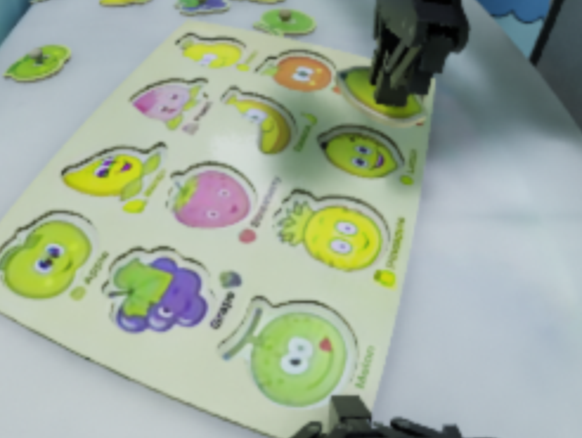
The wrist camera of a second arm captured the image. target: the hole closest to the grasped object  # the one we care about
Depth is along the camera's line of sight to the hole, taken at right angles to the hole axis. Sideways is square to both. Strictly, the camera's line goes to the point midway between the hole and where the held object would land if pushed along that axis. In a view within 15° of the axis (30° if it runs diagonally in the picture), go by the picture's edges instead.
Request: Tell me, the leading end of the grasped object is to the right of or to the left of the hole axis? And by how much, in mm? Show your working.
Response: Lower end at (380, 97), hole at (361, 149)
Gap along the axis ≈ 42.1 mm
Pushed straight in, it lands at (366, 149)
Its miss has a component of 4.8 px to the right
Scale that way ≈ 1.55 px/mm
Offset = 4.8 / 1.55 = 3.1 mm
=> right, 3.1 mm
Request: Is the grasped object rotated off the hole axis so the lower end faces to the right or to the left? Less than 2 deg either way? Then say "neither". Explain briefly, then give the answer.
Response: Lower end at (380, 97)
10 mm back along its center line: (386, 84)
If it were straight, that would be at (384, 83)
The difference has a component of 3.0 px to the right
At about 1.76 px/mm, that's 3.0 / 1.76 = 1.7 mm
Its upper end leans asin(1.7 / 10) = 10° that way, so its lower end points to the left
=> left
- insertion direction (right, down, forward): [-0.01, 0.60, 0.80]
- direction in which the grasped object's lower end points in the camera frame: [-0.17, 0.55, 0.82]
